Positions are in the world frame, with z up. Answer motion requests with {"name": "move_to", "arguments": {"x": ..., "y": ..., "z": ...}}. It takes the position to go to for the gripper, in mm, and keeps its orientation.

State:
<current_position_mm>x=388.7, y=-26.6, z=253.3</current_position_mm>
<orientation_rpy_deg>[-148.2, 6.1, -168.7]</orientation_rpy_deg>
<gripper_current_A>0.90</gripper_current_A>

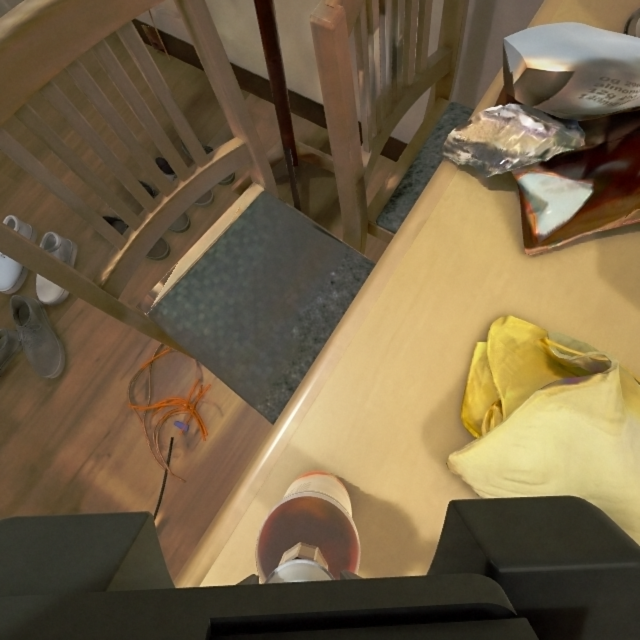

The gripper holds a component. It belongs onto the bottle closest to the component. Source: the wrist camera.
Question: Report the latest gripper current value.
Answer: 0.90 A

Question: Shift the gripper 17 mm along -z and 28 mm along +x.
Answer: {"name": "move_to", "arguments": {"x": 416.7, "y": -26.6, "z": 236.3}}
